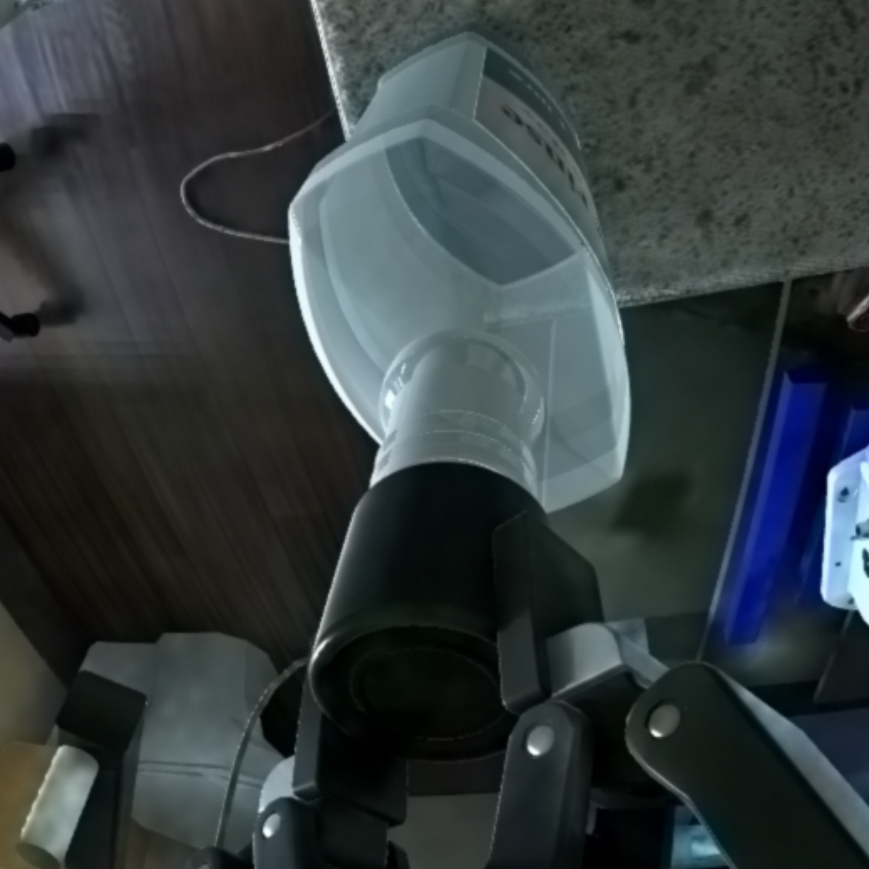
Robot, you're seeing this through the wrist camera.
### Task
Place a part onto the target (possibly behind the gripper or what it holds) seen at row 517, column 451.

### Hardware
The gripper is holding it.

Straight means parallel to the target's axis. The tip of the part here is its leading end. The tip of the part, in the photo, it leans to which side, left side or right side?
right
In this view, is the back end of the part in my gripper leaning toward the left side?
Yes
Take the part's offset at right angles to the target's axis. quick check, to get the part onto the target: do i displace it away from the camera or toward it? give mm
away from the camera, 2 mm
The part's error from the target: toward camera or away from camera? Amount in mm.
Toward camera, 2 mm.
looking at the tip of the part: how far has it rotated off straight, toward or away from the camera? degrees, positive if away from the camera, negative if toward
+4°
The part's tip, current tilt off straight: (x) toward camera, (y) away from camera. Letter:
y
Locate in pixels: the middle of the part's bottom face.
(451, 542)
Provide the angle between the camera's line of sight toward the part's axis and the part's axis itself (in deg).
41
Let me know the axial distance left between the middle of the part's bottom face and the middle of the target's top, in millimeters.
9
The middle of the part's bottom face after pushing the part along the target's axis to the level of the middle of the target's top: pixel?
(454, 512)
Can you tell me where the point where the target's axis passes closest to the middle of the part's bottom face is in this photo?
(448, 548)
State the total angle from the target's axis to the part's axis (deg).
4
